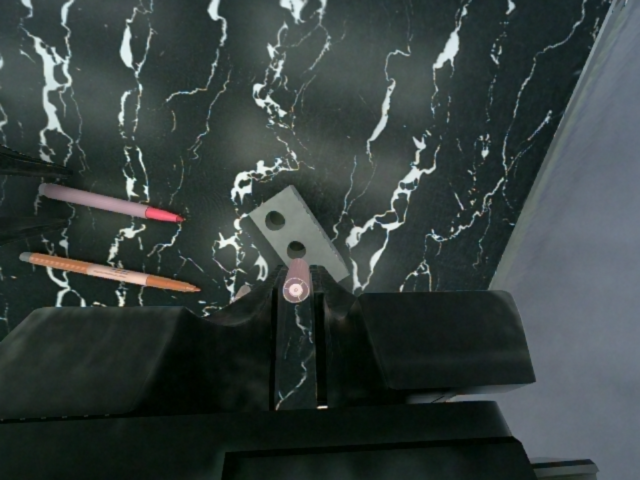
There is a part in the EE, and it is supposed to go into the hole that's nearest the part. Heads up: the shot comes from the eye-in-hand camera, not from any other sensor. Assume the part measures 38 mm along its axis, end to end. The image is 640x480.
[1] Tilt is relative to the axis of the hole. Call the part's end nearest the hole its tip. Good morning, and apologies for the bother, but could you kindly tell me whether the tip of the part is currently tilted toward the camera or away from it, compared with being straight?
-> Away

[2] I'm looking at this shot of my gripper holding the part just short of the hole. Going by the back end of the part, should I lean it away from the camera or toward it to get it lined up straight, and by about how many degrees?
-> Away from the camera, 4°

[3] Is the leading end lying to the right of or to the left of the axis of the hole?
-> right

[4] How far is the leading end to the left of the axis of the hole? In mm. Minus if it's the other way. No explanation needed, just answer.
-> -3

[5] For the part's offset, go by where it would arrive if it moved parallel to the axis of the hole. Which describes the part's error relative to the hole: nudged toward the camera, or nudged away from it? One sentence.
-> It's nudged away from the camera.

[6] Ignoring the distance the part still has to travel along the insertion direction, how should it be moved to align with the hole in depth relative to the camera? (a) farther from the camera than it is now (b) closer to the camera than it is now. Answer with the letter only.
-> b
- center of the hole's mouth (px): (296, 250)
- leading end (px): (298, 267)
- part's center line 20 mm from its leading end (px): (297, 277)
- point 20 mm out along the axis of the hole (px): (294, 258)
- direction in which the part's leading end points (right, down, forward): [-0.05, -0.17, 0.98]

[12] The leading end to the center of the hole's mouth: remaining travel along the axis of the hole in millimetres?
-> Hard to tell at this size: probably 15 to 34 mm. A closer look would help.
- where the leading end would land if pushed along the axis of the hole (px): (300, 254)
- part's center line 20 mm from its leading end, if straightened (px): (297, 280)
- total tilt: 4°
